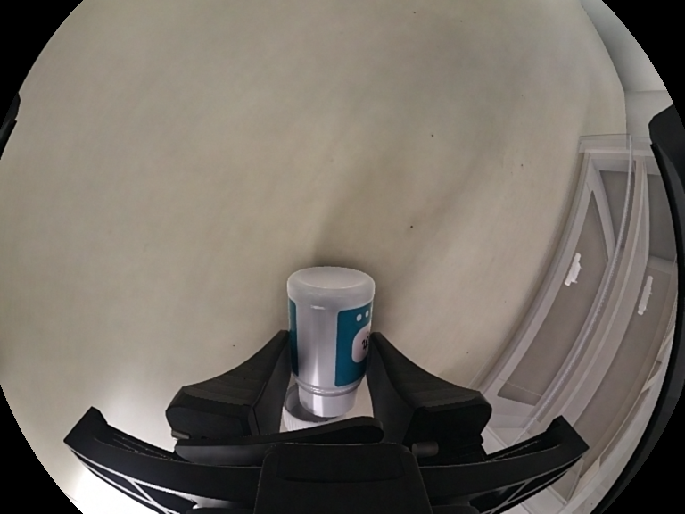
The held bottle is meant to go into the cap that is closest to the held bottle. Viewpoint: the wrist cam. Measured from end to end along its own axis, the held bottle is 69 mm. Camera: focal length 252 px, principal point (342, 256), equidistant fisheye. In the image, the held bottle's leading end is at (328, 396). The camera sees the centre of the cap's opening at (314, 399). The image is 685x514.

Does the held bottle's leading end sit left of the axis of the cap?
No
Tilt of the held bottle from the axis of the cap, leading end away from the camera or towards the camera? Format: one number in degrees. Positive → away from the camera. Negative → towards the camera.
0
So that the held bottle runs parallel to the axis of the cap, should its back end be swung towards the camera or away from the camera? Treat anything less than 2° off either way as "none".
none
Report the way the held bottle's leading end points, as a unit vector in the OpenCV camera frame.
[-0.04, 0.98, 0.21]
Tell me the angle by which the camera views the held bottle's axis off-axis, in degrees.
46
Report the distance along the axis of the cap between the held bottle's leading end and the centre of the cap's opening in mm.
2.4 mm
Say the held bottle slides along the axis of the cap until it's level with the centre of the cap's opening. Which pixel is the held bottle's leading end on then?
(327, 399)
